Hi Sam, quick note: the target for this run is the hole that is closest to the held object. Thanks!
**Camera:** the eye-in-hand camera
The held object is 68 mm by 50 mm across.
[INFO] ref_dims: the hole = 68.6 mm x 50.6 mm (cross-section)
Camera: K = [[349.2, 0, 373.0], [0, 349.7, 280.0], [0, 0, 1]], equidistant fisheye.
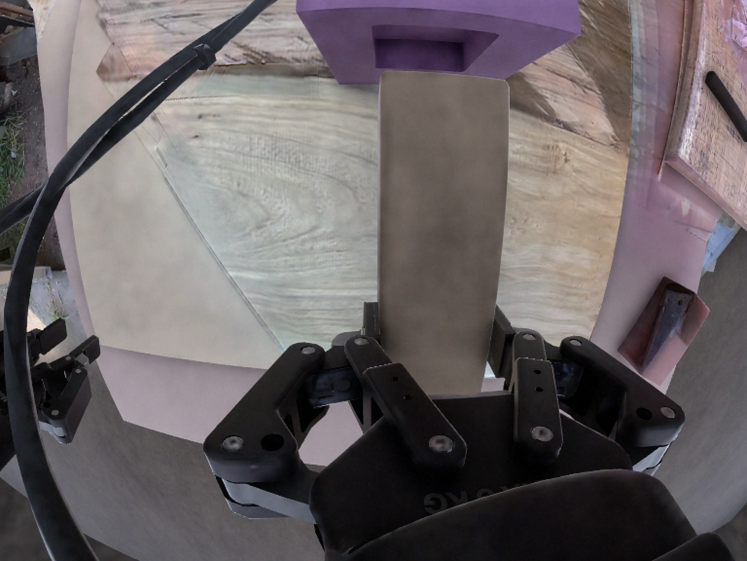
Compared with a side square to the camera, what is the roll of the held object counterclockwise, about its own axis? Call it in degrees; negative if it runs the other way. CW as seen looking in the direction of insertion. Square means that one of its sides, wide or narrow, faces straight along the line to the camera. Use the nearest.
-10
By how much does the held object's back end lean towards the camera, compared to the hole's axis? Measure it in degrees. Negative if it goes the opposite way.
1
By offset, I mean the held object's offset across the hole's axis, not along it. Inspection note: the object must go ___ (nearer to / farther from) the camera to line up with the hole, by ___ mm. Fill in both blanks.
Farther from, 3 mm
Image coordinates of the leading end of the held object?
(433, 89)
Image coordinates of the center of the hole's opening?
(427, 52)
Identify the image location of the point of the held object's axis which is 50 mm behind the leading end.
(431, 194)
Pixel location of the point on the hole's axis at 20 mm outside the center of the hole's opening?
(427, 90)
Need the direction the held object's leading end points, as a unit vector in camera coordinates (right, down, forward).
[0.00, -0.95, -0.32]
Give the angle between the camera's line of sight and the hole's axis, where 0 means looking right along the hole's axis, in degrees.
72°
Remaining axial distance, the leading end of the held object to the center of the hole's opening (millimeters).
20 mm
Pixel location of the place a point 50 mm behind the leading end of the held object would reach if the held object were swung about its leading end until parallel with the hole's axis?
(431, 194)
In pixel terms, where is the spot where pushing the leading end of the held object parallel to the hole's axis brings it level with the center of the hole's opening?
(432, 50)
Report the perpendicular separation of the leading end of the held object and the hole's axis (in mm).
4 mm
